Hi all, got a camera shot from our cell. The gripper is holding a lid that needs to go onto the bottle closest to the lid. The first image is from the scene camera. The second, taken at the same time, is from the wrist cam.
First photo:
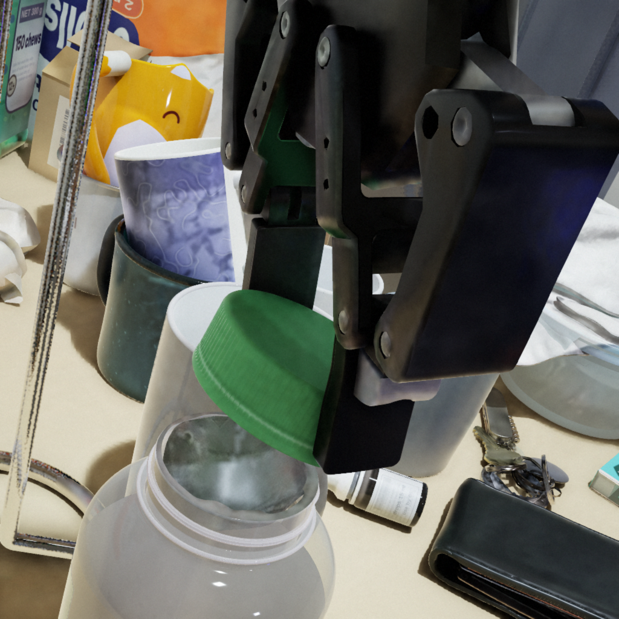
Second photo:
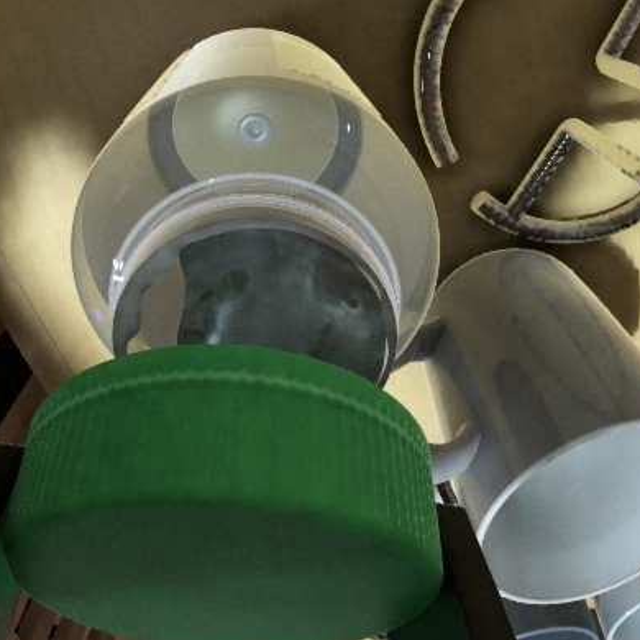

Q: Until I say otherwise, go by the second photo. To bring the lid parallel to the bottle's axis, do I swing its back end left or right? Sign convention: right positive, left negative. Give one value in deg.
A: +0.9
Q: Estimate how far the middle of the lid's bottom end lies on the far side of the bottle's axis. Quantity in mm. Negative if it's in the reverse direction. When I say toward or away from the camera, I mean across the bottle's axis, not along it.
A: +7
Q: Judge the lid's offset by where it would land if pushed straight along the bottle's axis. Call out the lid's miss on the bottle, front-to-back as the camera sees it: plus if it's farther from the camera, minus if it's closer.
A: +7 mm
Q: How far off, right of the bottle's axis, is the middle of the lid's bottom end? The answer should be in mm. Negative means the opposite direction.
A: -3
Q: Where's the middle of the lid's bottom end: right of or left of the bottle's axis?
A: left
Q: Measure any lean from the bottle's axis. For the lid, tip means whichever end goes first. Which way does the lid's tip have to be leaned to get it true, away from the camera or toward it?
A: Away
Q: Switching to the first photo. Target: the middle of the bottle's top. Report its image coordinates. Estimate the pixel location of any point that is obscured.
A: (238, 462)
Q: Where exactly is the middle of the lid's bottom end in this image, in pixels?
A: (286, 402)
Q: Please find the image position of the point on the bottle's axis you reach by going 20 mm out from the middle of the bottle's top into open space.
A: (256, 406)
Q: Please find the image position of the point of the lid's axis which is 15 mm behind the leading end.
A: (312, 359)
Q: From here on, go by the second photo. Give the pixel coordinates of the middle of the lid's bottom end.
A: (227, 478)
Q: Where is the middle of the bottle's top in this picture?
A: (254, 350)
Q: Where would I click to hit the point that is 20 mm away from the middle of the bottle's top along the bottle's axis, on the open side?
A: (253, 429)
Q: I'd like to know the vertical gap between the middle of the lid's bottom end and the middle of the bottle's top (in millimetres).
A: 23 mm
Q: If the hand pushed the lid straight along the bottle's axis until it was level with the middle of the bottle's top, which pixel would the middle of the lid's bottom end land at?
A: (233, 382)
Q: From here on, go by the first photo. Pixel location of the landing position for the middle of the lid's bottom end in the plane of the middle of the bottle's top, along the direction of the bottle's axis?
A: (264, 467)
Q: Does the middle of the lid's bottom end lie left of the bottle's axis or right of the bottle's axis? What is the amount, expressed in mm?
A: right, 7 mm
